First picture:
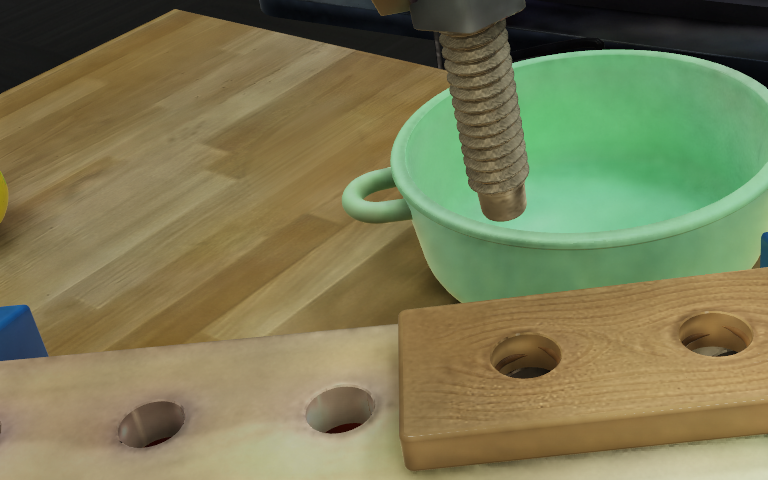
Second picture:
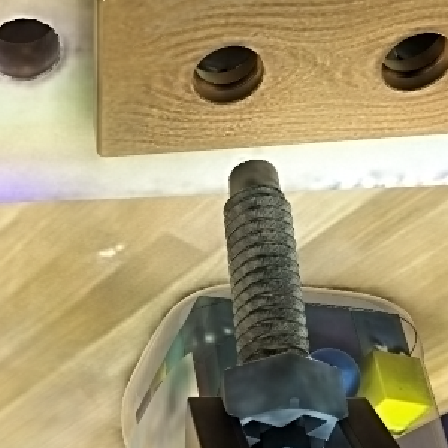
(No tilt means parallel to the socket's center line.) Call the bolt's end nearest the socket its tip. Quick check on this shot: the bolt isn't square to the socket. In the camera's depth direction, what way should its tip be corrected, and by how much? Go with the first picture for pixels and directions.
Toward the camera, 4°
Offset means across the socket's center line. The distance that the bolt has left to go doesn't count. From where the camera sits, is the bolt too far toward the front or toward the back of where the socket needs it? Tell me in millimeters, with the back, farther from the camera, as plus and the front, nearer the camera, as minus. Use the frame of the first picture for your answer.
+5.2 mm
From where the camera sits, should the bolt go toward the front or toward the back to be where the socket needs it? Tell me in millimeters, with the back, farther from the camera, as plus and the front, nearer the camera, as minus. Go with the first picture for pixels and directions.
-5.2 mm
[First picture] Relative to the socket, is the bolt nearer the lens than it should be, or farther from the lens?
Farther
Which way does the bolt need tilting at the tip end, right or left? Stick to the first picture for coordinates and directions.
Left
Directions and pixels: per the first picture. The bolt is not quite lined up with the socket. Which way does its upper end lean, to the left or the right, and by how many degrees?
To the left, 3°
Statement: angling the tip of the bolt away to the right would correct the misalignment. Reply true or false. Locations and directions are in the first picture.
false
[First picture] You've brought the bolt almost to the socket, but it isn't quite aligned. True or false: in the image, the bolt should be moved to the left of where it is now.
False
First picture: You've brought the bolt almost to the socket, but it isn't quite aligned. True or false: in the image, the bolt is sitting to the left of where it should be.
True
